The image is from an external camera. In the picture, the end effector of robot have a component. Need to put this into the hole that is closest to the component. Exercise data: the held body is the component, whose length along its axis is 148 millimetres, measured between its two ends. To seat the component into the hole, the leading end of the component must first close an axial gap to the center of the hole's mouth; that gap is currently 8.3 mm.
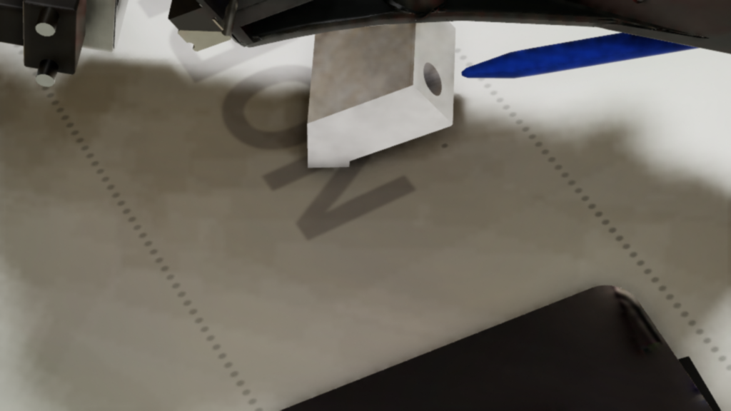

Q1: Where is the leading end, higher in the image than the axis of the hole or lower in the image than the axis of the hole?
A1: lower

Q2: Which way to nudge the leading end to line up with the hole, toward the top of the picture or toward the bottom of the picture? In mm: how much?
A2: 1.2 mm up

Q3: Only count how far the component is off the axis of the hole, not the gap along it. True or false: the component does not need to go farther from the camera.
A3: False

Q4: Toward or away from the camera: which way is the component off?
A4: Toward the camera

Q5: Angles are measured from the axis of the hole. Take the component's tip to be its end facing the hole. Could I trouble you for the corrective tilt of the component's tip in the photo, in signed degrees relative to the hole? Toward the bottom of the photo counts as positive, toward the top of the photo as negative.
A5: +10°

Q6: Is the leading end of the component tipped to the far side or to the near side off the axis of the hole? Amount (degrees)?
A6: 8° to the near side

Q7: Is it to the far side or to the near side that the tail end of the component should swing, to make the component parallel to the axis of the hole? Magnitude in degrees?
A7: 8° to the near side
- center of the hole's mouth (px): (432, 79)
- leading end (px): (462, 73)
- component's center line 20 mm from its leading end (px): (544, 59)
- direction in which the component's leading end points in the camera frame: [-0.93, 0.14, 0.34]
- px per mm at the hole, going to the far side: 1.8
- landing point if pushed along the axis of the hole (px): (431, 84)
